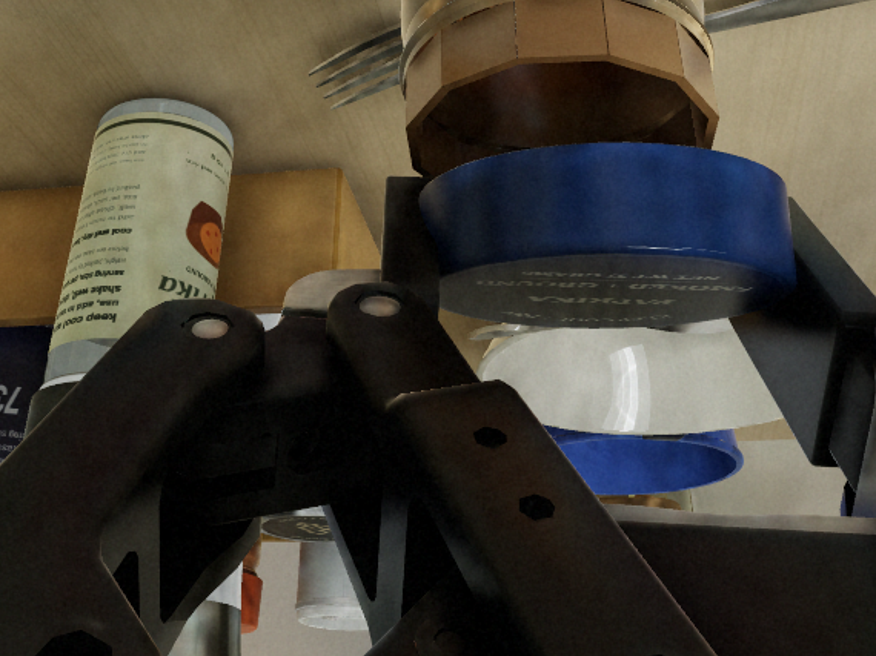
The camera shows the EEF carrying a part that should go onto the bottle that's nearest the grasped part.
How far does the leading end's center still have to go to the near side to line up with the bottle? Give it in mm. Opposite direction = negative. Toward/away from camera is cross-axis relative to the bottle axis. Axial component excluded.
3.8

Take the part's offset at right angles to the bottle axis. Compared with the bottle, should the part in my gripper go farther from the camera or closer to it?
It should go closer to the camera.

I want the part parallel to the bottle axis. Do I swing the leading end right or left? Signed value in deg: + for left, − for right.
2

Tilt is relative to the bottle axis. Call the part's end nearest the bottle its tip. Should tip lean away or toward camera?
away

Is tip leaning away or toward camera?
toward

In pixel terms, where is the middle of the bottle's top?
(558, 146)

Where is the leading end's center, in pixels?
(597, 201)

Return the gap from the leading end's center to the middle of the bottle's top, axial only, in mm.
7.2 mm

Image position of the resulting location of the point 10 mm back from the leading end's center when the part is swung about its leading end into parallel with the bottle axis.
(603, 266)

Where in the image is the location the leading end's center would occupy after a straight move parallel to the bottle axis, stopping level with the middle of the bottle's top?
(593, 156)

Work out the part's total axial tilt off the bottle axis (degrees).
11°
